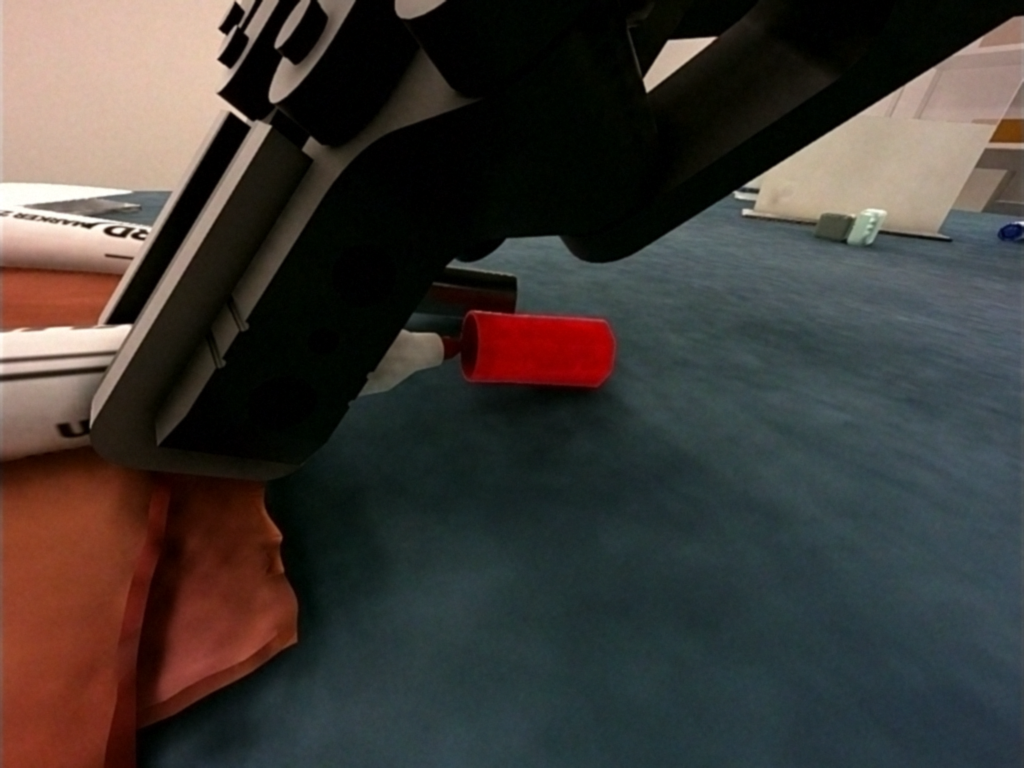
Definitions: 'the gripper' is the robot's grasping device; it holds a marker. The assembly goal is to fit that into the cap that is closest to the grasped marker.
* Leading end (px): (461, 346)
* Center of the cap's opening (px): (468, 345)
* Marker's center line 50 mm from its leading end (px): (122, 382)
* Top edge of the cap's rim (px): (470, 314)
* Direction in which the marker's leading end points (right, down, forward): [0.75, -0.15, 0.64]
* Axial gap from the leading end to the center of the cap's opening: 2 mm
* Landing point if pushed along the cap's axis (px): (468, 347)
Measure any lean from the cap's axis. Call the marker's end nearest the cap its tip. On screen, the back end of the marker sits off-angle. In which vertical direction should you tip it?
Up
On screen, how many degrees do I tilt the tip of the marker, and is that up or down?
8°, down
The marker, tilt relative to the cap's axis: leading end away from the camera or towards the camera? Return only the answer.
Away
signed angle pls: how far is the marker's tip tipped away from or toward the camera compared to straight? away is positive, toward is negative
+19°
